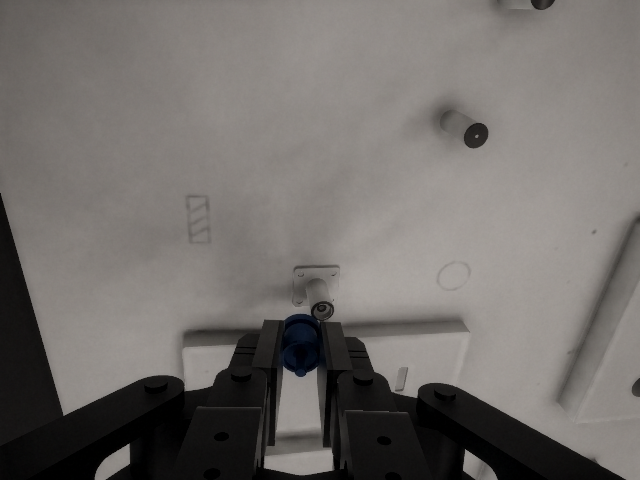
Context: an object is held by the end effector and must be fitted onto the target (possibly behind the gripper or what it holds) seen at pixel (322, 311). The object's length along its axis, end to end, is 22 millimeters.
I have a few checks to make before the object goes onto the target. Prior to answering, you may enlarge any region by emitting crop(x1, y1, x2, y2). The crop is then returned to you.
crop(260, 290, 380, 410)
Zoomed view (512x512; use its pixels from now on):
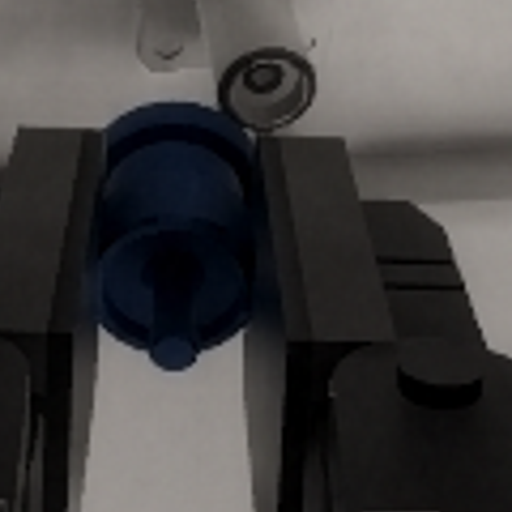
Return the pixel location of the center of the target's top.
[268, 93]
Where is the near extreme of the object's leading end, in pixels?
[157, 97]
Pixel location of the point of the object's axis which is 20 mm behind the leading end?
[170, 332]
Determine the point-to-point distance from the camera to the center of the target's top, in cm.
16.1 cm
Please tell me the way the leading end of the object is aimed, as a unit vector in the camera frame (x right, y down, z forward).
[-0.02, -0.41, 0.91]
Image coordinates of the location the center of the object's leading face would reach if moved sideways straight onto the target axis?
[271, 107]
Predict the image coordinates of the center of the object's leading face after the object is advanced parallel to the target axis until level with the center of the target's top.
[171, 156]
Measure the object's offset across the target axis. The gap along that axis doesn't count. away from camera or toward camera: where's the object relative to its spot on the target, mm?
away from camera, 4.2 mm
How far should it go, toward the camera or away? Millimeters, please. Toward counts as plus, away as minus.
+4.2 mm
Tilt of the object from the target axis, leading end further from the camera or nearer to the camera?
Further
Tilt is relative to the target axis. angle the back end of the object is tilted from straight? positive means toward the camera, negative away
+5°
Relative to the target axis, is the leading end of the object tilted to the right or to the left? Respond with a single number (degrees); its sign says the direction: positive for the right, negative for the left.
7
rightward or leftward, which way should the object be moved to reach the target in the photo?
rightward
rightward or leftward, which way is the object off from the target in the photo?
leftward
